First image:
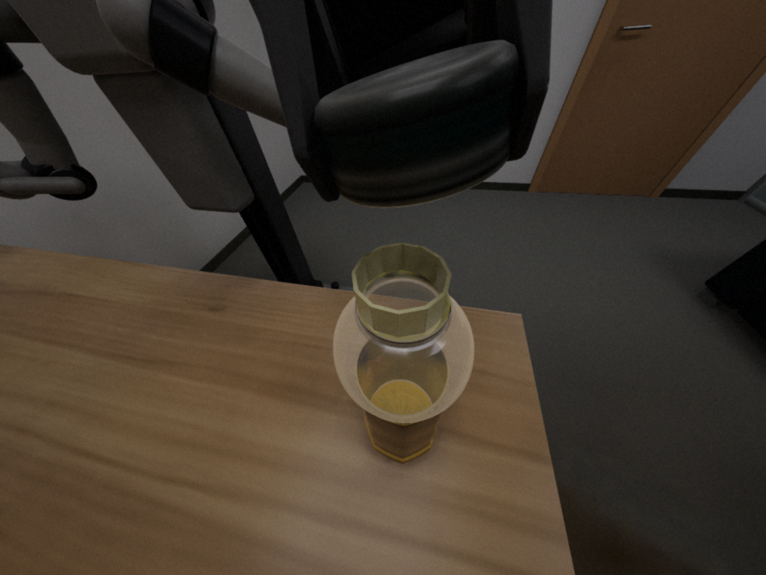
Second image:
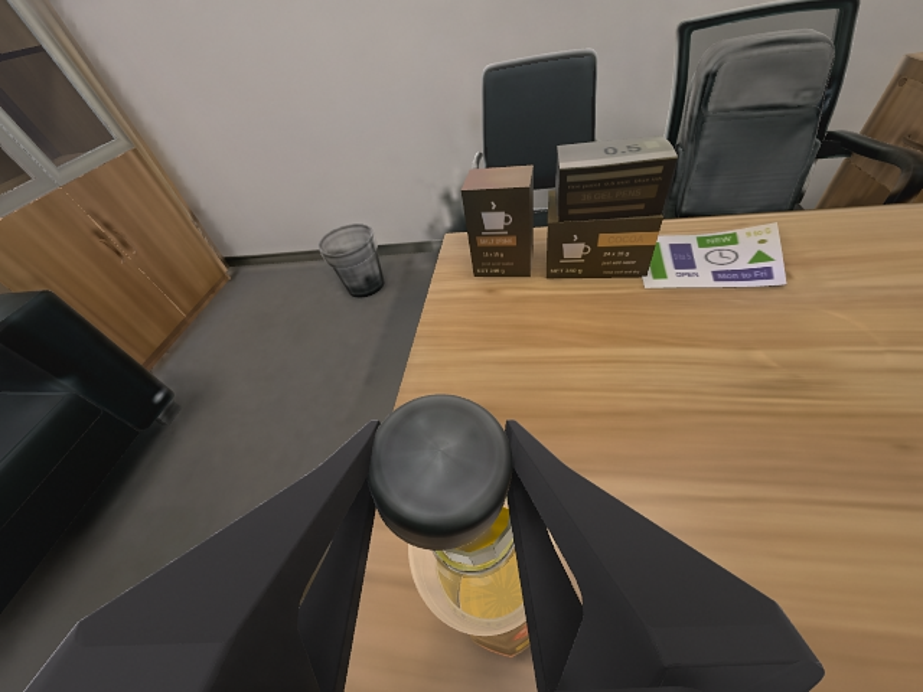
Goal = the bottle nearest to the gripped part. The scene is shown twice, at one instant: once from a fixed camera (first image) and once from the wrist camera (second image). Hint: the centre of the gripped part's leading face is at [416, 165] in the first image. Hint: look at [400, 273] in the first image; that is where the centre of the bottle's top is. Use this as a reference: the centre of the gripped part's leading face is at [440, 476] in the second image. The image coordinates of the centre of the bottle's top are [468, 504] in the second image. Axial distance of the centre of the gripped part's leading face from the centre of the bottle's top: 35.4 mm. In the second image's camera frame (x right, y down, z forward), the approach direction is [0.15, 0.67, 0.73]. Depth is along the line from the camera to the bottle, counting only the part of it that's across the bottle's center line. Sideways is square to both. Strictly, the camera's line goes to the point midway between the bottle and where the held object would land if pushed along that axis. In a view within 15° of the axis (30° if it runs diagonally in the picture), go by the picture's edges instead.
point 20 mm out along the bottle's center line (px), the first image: [400, 224]
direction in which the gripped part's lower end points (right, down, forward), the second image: [-0.03, 0.67, 0.74]
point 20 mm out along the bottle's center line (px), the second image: [460, 485]
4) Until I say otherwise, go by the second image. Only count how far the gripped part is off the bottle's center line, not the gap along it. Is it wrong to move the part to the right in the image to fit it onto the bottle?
No
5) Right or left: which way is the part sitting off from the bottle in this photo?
left
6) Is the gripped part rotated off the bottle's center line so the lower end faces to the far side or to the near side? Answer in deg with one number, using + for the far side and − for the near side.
4.7
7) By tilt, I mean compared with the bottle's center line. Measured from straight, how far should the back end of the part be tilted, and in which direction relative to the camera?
4.7°, away from the camera
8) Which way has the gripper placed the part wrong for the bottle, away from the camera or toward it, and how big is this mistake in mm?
Toward the camera, 1.2 mm.
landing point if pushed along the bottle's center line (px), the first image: [411, 267]
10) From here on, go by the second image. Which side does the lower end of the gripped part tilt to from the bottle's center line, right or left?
left
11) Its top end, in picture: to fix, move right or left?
left
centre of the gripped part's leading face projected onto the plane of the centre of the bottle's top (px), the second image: [458, 513]
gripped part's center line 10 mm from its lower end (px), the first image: [410, 118]
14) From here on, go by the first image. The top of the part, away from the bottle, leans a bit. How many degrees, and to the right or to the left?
10.4° to the left
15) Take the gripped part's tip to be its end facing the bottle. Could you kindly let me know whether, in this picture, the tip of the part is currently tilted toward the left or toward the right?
The tip is tilted toward the right.
